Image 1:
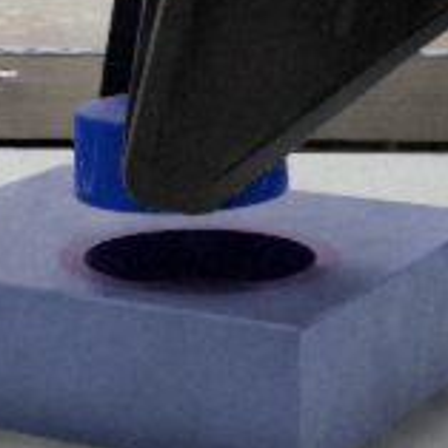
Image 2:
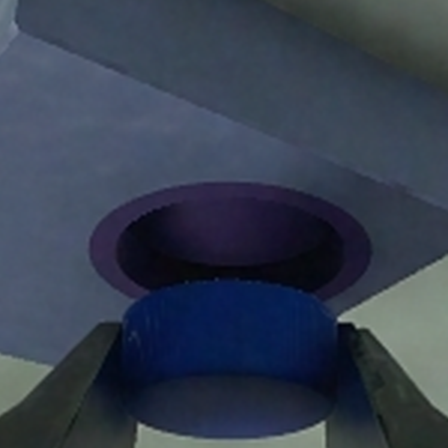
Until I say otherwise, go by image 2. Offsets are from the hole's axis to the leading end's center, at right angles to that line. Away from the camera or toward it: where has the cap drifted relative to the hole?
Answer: Away from it
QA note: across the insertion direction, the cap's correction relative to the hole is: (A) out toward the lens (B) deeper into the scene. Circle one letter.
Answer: A
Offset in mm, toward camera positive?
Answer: -2.4 mm
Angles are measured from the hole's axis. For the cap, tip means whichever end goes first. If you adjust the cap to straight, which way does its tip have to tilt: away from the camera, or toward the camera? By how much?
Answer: Away from the camera, 2.0 degrees
